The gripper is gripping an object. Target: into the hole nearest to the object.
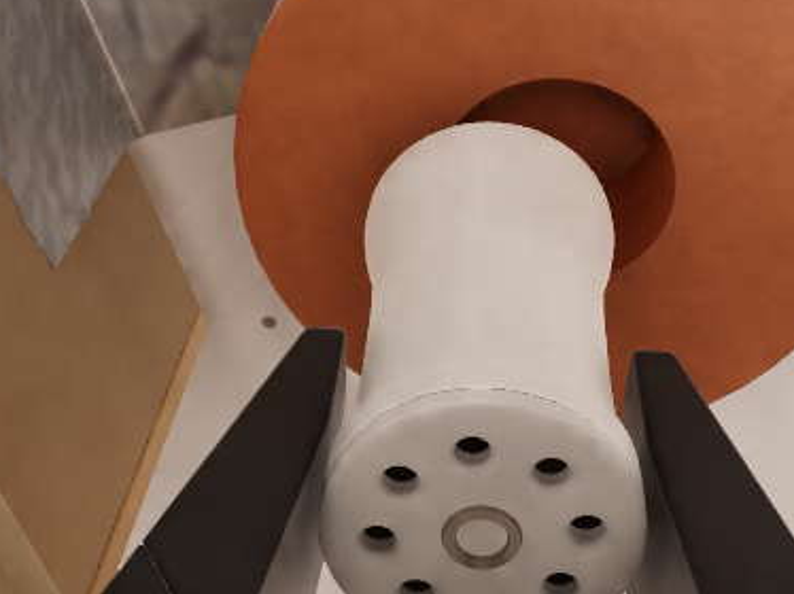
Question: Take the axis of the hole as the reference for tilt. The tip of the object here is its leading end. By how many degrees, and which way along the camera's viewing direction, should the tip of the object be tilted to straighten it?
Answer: 2° toward the camera
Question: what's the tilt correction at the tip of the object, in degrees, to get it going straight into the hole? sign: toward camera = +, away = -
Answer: +2°
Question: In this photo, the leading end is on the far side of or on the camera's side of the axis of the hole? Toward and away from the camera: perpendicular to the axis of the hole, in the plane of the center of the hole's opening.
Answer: camera's side
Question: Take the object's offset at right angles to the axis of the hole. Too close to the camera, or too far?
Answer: Too close.
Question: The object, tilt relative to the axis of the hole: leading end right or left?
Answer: left
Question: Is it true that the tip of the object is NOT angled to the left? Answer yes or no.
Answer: no
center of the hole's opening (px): (555, 186)
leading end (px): (489, 226)
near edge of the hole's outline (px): (560, 78)
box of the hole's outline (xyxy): [436, 78, 676, 285]
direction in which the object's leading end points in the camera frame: [0.03, -0.47, 0.88]
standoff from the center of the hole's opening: 13.5 mm
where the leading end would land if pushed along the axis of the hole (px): (493, 173)
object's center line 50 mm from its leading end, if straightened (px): (466, 509)
